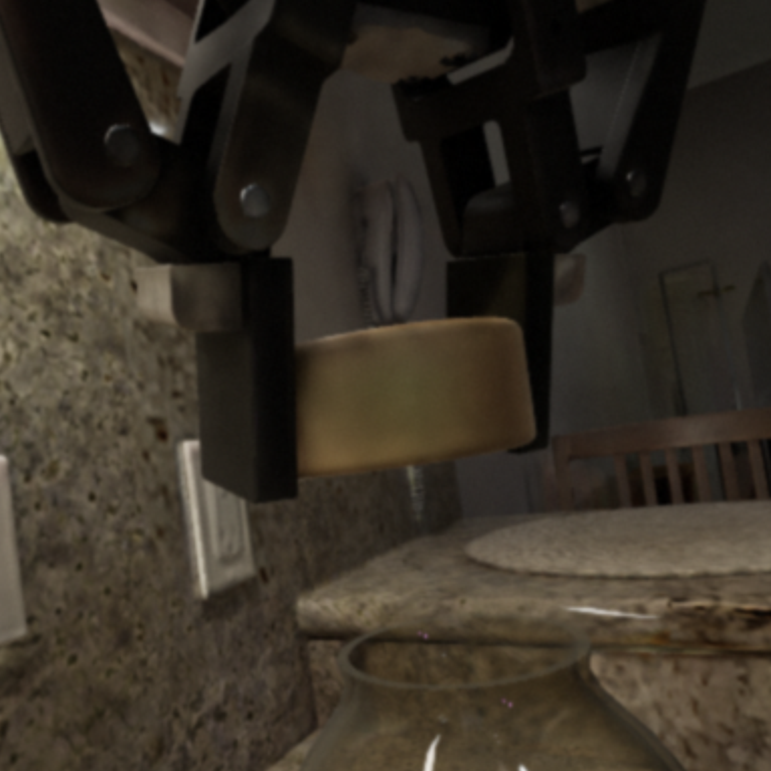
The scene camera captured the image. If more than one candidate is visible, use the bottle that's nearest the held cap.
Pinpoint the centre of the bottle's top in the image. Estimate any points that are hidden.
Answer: (458, 644)
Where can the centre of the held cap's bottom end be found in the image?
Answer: (390, 461)
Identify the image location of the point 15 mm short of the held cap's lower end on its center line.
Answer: (378, 378)
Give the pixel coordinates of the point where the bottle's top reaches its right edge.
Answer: (589, 634)
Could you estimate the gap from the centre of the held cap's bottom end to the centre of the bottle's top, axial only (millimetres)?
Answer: 31.8
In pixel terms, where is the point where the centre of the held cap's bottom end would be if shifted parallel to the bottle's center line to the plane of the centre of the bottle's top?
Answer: (416, 639)
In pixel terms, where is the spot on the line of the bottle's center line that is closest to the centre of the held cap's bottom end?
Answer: (429, 456)
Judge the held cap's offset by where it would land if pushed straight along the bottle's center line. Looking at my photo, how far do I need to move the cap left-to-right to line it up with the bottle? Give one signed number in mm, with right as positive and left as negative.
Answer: +6.8 mm
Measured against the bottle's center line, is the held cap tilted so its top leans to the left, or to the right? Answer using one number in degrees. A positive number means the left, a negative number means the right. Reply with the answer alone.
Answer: -1
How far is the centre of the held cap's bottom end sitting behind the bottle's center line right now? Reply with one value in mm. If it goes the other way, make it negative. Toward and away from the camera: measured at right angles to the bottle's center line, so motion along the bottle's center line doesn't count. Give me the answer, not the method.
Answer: 5.3
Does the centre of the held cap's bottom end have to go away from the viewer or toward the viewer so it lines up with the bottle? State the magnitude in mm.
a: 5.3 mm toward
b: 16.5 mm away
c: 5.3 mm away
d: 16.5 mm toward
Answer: a
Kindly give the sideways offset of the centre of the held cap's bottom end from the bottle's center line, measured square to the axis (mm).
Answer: 8.6
